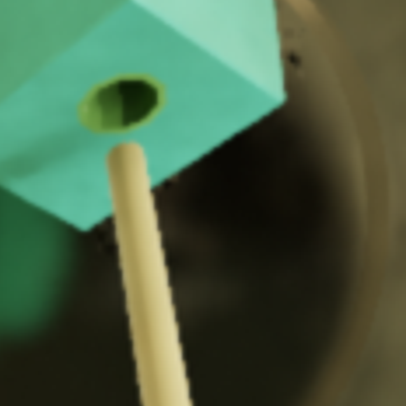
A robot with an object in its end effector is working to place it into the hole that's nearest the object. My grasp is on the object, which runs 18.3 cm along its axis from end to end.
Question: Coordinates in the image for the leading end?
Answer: (124,156)
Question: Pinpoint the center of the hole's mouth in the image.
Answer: (121,104)
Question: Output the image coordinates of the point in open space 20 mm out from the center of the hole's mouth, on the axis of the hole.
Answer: (133,253)
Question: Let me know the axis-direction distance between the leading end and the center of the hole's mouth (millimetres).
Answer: 7
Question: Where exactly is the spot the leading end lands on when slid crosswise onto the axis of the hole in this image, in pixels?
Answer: (126,157)
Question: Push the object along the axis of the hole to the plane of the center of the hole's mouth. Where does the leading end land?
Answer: (120,103)
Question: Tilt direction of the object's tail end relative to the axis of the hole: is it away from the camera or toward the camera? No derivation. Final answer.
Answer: toward
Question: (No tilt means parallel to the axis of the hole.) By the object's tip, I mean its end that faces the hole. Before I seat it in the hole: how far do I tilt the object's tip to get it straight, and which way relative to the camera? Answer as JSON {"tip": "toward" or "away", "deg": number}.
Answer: {"tip": "toward", "deg": 9.8}
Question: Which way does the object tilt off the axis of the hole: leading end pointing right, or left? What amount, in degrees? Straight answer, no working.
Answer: 3.4° left
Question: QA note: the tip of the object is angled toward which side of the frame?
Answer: Left
